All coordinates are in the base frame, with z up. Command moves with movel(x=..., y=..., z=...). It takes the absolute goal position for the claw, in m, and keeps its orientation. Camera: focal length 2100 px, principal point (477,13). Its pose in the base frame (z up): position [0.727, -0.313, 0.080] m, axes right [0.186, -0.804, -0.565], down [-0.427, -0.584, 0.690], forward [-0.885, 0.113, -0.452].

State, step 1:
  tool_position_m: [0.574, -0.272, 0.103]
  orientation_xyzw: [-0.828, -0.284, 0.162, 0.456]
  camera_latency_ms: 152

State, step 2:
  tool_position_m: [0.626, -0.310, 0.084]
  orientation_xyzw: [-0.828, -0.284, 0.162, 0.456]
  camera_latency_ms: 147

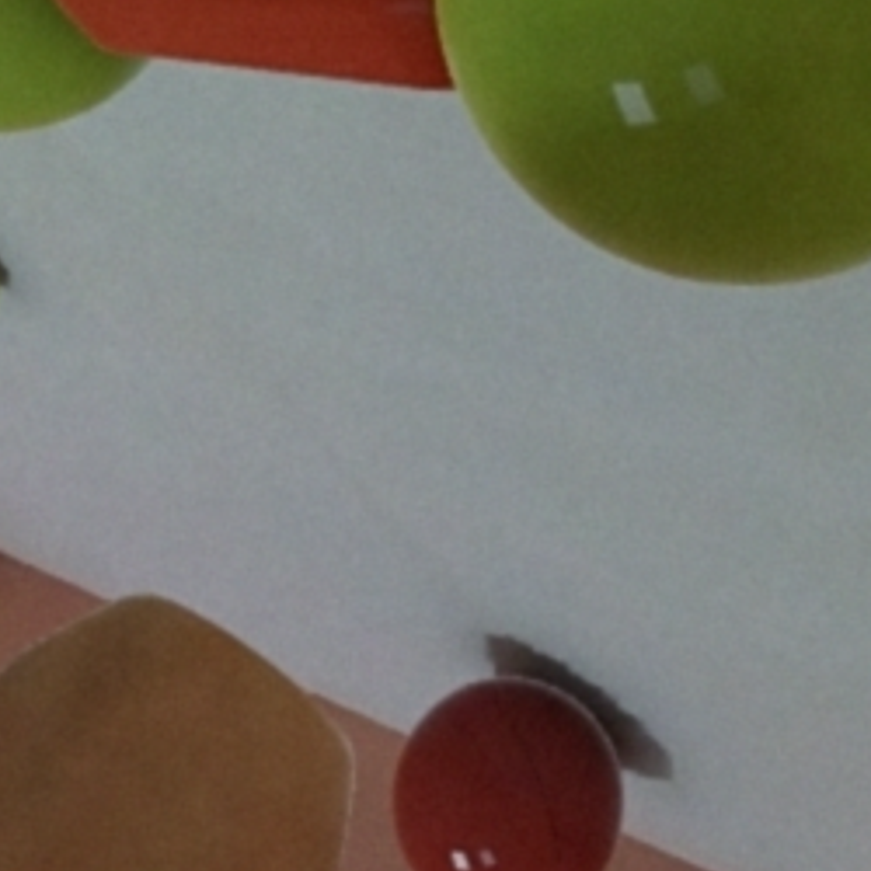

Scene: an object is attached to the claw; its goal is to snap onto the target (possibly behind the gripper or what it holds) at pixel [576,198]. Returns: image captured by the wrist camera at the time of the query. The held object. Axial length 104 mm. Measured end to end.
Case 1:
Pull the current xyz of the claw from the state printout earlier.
[0.626, -0.310, 0.084]
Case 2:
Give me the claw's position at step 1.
[0.574, -0.272, 0.103]
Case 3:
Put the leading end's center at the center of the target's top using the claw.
movel(x=0.628, y=-0.310, z=0.082)
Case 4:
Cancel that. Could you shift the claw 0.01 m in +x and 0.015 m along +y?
movel(x=0.636, y=-0.295, z=0.084)
